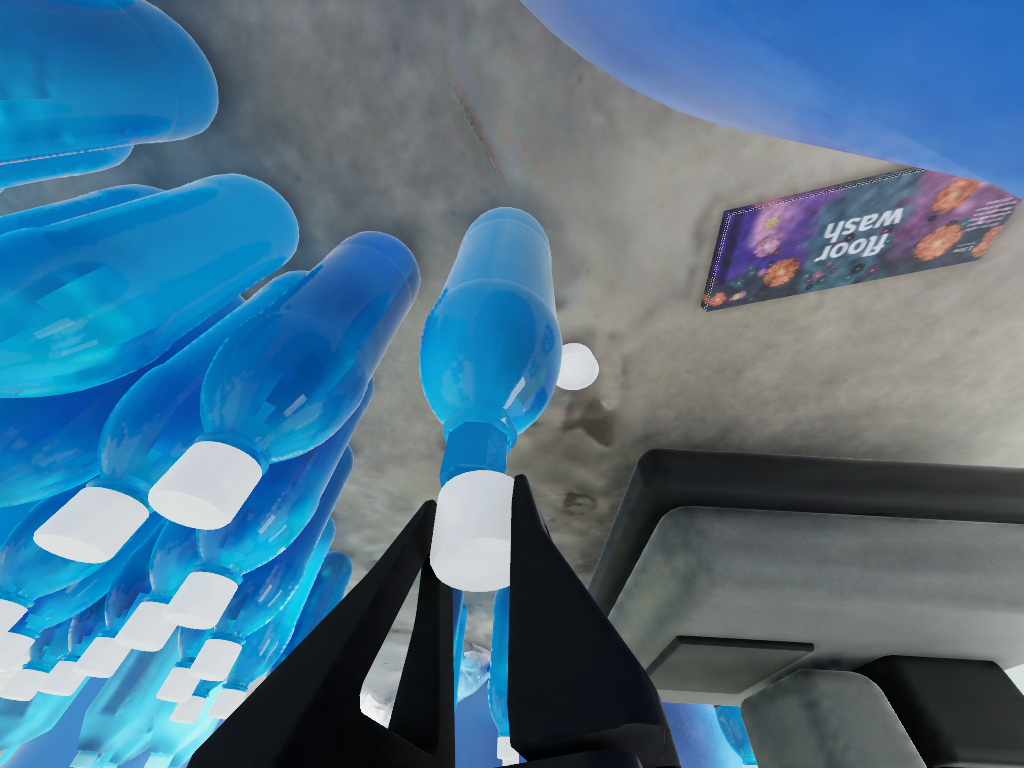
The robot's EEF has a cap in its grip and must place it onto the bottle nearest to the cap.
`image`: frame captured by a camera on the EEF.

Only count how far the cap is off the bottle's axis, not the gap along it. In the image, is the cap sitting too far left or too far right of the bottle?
Right

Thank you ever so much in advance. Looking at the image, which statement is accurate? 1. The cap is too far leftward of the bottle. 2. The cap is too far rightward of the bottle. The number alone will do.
2

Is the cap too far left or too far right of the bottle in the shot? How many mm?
Right, 4.2 mm

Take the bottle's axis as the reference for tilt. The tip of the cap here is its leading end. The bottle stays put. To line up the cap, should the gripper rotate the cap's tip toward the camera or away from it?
Rotate the tip 7° toward the camera.

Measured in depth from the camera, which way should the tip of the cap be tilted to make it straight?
Toward the camera

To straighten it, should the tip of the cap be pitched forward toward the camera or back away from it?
The tip should be pitched forward toward the camera.

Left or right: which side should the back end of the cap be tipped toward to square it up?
Left

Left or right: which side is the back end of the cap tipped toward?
Right

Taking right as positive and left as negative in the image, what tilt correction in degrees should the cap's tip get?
5°
